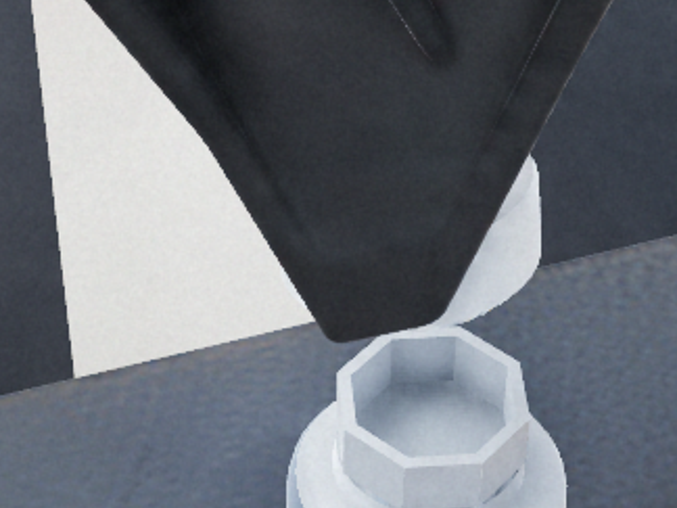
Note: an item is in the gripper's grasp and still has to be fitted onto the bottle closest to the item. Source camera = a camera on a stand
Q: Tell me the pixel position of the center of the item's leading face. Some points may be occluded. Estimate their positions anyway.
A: [410, 265]

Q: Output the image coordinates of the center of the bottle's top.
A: [432, 395]

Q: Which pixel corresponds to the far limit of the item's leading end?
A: [417, 194]

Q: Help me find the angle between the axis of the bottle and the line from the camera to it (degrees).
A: 42°

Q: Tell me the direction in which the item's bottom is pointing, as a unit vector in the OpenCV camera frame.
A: [0.10, 0.78, 0.61]

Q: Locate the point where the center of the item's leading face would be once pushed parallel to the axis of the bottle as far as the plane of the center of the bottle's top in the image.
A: [405, 391]

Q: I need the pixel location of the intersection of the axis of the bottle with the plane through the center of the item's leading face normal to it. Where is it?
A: [440, 269]

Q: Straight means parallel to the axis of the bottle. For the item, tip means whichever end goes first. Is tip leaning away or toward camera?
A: toward

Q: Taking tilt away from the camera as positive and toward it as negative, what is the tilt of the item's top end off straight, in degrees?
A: +10°

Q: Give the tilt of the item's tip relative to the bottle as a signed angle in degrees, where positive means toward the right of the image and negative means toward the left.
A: +7°

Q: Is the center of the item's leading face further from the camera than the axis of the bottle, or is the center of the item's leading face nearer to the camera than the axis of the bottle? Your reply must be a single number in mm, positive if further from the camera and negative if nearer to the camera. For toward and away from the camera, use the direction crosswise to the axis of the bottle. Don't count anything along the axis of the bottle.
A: 0
